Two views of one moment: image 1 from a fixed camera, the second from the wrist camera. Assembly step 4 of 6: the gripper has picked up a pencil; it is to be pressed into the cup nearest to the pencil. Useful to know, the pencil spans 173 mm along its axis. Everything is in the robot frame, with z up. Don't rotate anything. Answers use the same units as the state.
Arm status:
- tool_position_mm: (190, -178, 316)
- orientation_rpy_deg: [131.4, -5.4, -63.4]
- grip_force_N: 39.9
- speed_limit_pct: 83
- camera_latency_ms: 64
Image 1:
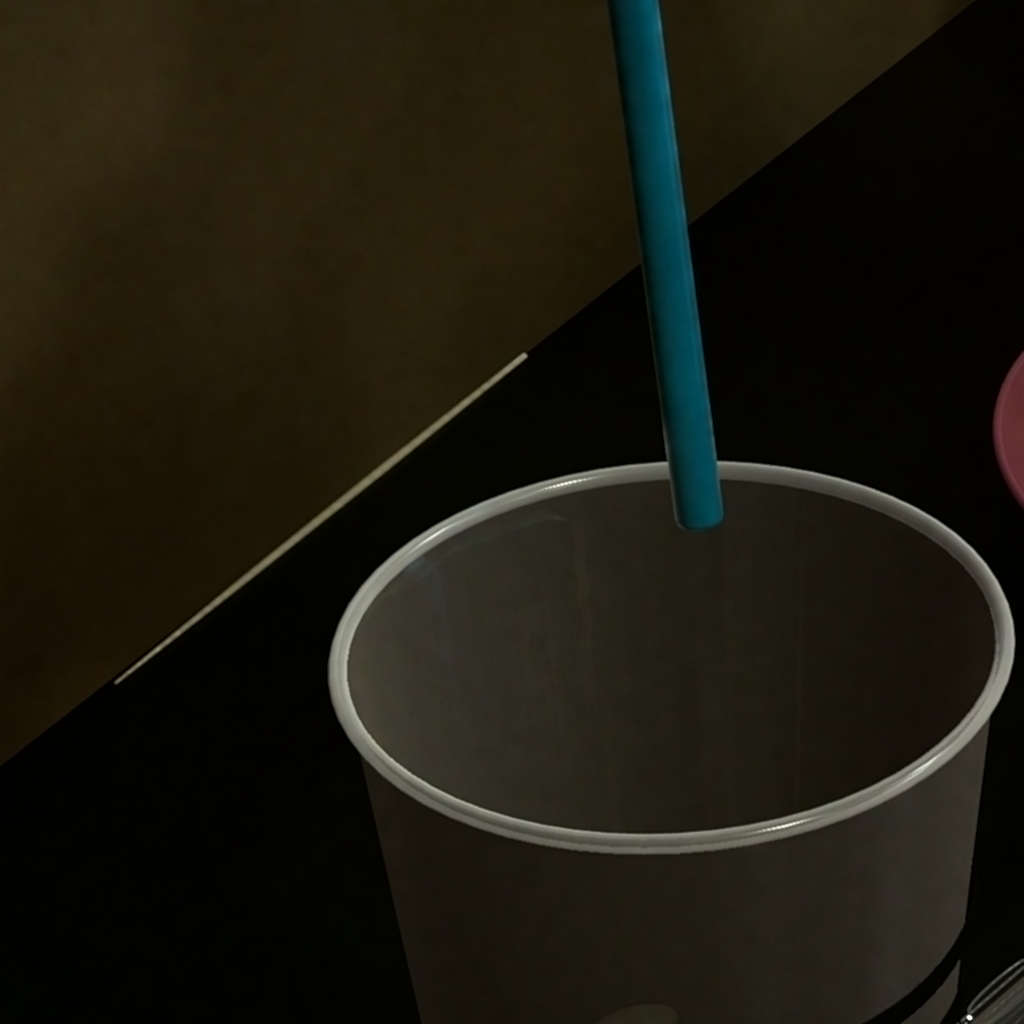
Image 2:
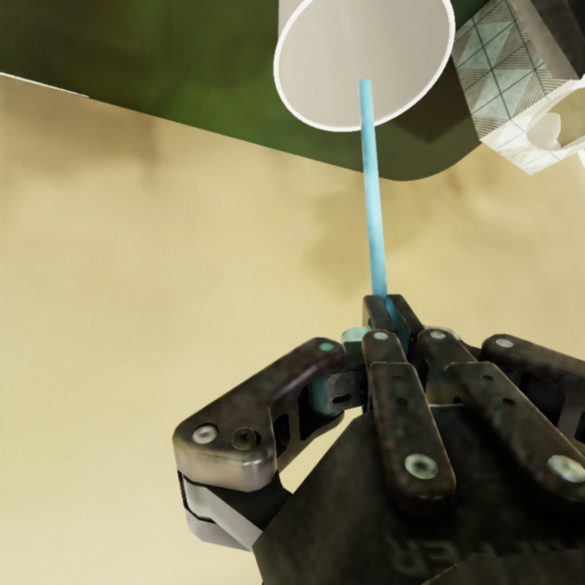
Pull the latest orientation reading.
[131.4, -5.4, -63.4]

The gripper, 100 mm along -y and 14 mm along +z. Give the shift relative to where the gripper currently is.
(0, -100, 14)

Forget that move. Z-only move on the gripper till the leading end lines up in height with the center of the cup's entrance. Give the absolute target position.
(190, -178, 299)
